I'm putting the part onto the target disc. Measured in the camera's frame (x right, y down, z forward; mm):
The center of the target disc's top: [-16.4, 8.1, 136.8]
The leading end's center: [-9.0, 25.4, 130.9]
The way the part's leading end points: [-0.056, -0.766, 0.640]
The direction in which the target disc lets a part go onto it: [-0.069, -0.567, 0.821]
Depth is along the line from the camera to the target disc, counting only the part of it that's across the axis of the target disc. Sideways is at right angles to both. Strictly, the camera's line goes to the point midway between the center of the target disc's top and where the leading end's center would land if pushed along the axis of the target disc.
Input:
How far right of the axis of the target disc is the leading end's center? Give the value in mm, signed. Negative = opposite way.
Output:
+7.0
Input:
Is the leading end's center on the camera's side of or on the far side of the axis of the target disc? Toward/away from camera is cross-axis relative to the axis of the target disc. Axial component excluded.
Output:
far side
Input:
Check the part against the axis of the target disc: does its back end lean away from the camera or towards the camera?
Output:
away
